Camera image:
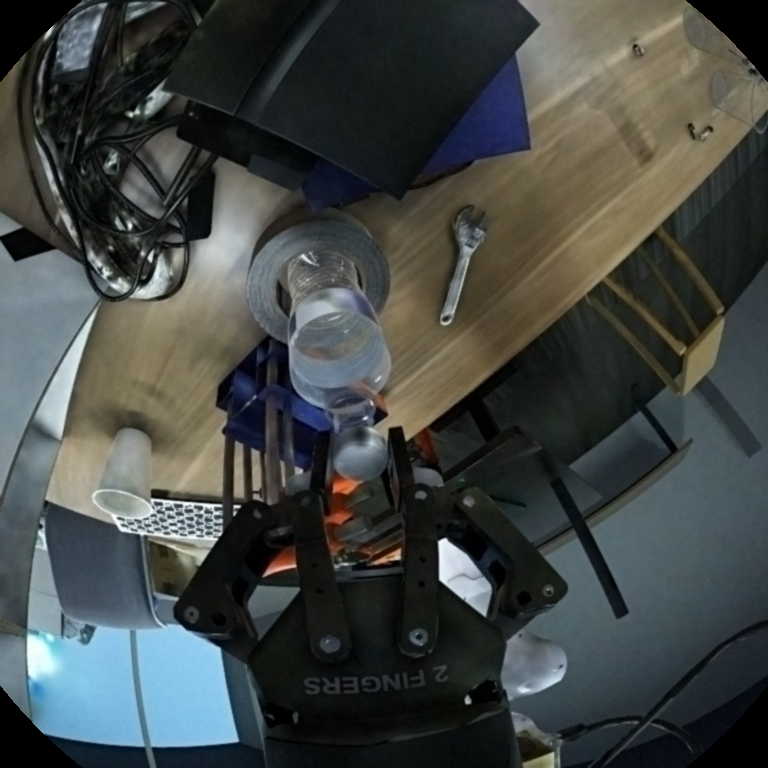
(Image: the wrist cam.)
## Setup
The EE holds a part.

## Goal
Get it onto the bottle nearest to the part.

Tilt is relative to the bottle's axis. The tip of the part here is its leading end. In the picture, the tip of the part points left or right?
right
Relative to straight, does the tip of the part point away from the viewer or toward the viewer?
away
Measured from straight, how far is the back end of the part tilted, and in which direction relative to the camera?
16°, toward the camera
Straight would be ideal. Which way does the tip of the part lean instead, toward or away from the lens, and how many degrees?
Away from the lens, 16°
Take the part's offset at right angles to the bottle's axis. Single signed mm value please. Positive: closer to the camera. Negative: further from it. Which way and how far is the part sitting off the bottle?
3.5
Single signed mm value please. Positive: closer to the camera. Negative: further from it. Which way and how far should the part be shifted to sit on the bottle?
-3.5
